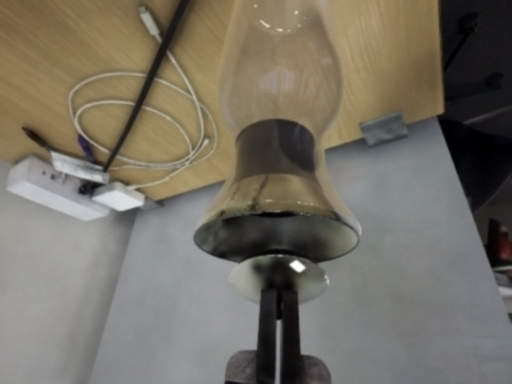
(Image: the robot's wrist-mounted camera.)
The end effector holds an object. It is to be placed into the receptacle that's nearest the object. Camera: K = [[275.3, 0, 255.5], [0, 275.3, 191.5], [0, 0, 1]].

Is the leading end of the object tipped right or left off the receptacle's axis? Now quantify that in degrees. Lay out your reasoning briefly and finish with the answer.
Leading end at x=277, y=271
20 mm back along its center line: x=278, y=308
If it were straight, that would be at x=277, y=312
The difference has a component of 0.5 px right
At about 2.06 px/mm, that's 0.5 / 2.06 = 0.2 mm
Its rear end leans asin(0.2 / 20) = 1° that way, so its leading end points left
Answer: Left, 1°
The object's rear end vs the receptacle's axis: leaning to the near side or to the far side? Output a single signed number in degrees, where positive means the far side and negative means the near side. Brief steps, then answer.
If it were straight, the object would be seen about 77° from end-on
It's seen about 58° from end-on
Its rear end leans 77 - 58 = 19° to the near side, so its leading end points to the far side
Answer: -19
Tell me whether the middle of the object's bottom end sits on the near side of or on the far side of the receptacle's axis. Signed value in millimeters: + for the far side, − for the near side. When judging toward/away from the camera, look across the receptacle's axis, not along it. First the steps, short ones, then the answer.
Leading end at x=277, y=271, receptacle at x=276, y=244
Gap along the axis ≈ 10.3 mm
Pushed straight in, it lands at x=278, y=252
Its miss has a component of 7.8 px to the far side
Scale that way ≈ 0.58 px/mm
Offset = 7.8 / 0.58 = 13.4 mm
Answer: 13.4
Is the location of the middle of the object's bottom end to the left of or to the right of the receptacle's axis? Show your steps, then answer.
Leading end at x=277, y=271, receptacle at x=276, y=244
Gap along the axis ≈ 10.3 mm
Pushed straight in, it lands at x=278, y=252
Its miss has a component of 2.1 px right
Scale that way ≈ 1.9 px/mm
Offset = 2.1 / 1.9 = 1.1 mm
Answer: Right
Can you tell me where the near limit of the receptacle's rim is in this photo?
x=275, y=211
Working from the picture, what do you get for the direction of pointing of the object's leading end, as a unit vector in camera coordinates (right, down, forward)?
[0.05, -0.67, 0.74]
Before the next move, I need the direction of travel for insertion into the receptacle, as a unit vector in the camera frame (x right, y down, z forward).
[0.05, -0.87, 0.49]
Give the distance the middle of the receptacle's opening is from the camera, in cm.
14.3 cm
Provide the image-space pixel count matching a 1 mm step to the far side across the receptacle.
0.6
